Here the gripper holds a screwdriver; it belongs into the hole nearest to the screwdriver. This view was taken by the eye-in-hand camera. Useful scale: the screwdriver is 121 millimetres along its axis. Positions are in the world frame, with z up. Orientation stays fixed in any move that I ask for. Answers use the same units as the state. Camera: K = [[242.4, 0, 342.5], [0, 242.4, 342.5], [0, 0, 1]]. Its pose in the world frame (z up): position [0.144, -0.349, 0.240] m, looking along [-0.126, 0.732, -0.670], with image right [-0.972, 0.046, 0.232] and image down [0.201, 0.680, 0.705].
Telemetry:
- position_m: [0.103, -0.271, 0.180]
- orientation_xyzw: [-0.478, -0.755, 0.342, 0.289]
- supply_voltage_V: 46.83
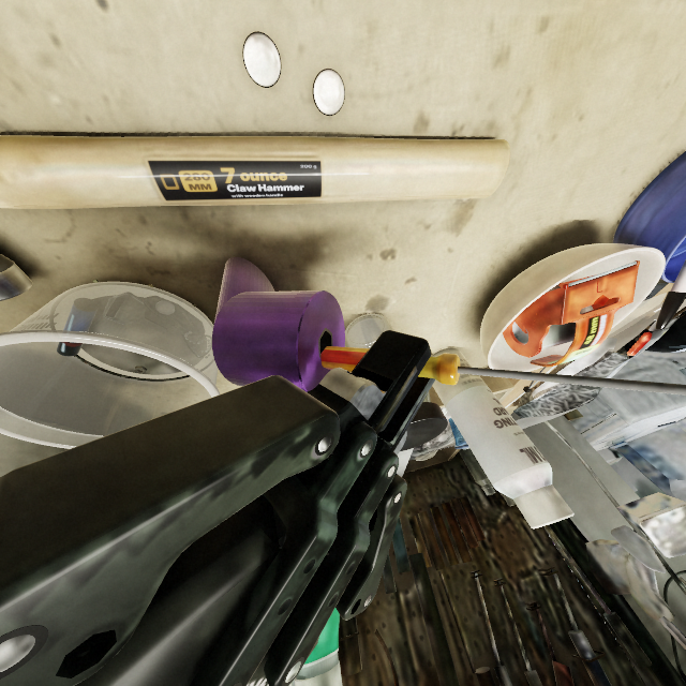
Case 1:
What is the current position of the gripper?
[0.103, -0.271, 0.180]
